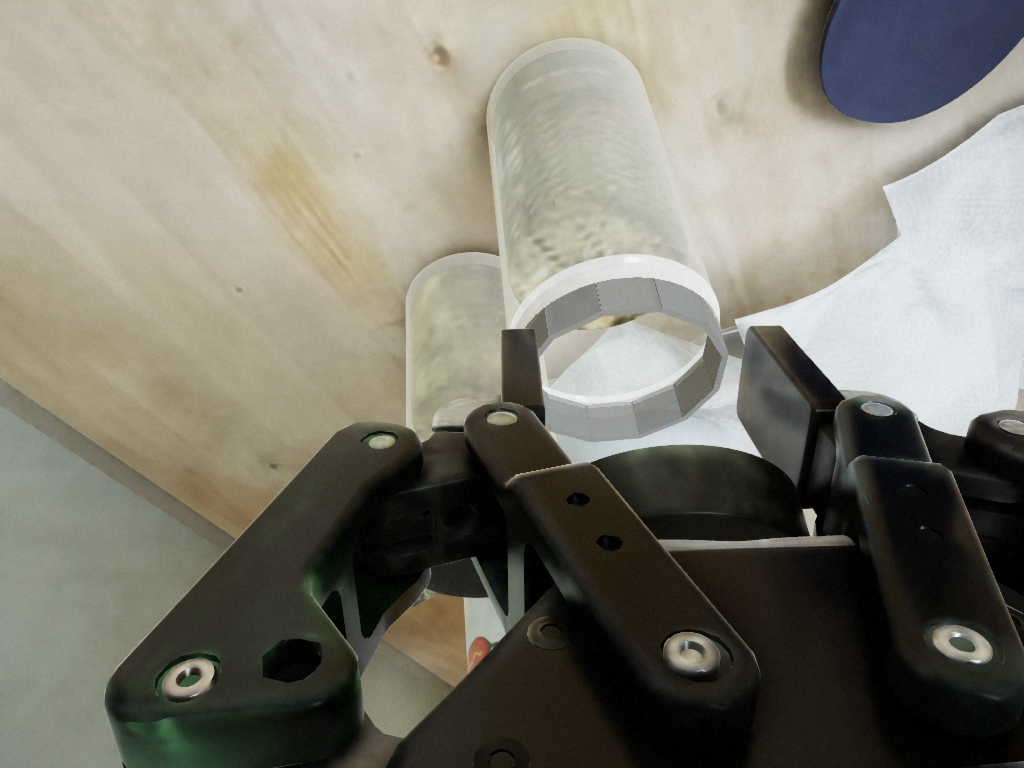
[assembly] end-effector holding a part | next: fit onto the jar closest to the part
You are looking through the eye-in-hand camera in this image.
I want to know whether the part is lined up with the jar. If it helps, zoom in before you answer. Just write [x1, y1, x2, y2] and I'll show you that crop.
[410, 240, 840, 670]
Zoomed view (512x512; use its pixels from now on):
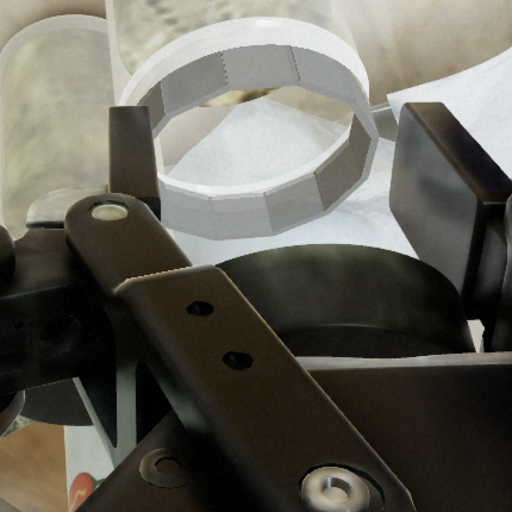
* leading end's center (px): [297, 335]
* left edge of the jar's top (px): [132, 196]
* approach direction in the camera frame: [-0.09, -0.77, 0.64]
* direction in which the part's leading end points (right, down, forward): [-0.03, -0.77, 0.64]
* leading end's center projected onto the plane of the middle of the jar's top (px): [259, 174]
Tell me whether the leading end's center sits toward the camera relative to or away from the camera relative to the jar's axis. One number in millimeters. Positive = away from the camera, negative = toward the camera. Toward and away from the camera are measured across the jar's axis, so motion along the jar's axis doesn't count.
1.8
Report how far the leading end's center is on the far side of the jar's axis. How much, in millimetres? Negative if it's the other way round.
1.8
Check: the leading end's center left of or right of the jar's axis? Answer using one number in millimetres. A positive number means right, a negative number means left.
0.8
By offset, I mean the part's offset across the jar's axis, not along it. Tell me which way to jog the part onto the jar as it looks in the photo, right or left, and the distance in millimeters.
Left, 0.8 millimeters
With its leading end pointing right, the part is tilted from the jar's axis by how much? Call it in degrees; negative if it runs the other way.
3.6
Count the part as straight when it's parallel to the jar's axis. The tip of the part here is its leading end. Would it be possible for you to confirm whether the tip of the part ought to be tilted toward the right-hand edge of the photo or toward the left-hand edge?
It ought to be tilted toward the left-hand edge.
